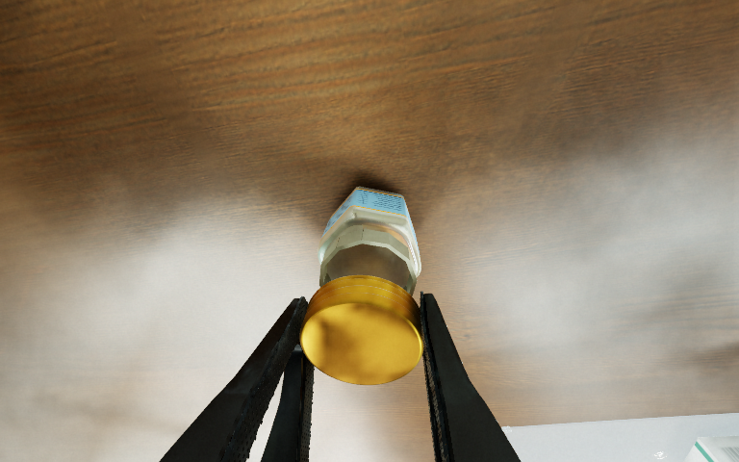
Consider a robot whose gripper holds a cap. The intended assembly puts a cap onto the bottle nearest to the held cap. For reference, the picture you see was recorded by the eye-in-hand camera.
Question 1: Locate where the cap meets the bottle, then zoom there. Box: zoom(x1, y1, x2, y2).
zoom(240, 220, 470, 450)
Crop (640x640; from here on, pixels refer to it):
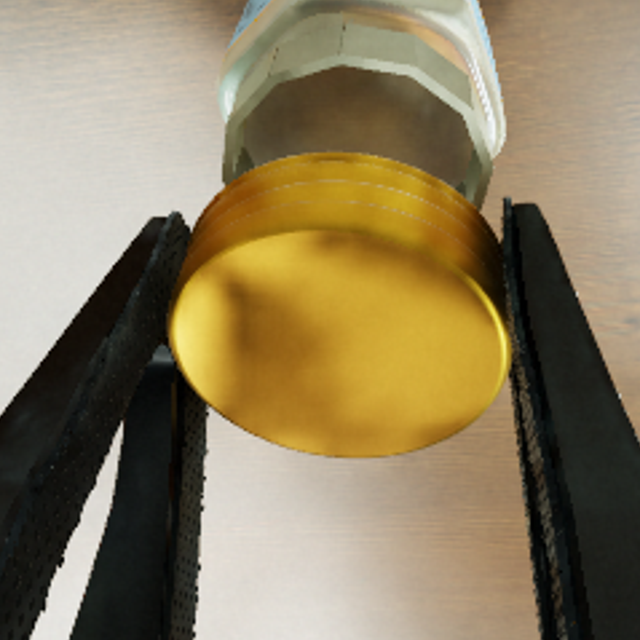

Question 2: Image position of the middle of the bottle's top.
(355, 173)

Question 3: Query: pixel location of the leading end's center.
(346, 279)

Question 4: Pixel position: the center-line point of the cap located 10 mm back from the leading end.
(337, 344)

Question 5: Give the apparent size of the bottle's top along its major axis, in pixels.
270

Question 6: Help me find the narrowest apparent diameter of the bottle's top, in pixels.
215

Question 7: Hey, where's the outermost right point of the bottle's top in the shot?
(491, 186)

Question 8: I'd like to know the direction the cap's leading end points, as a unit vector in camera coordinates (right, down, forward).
[0.08, -0.46, 0.88]

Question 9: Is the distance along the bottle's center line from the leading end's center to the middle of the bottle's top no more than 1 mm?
No

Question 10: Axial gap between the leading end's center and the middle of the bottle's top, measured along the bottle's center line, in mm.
6.9 mm

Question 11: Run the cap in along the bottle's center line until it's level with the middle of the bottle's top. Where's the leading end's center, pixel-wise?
(349, 241)

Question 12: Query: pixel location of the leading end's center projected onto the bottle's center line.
(351, 209)

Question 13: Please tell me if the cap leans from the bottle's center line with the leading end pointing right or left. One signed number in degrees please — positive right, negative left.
1

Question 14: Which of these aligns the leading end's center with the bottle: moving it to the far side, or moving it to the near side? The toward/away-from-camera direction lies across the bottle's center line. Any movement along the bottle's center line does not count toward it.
Near side

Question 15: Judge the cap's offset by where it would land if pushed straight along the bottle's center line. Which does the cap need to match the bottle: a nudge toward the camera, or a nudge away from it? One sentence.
It needs a nudge toward the camera.
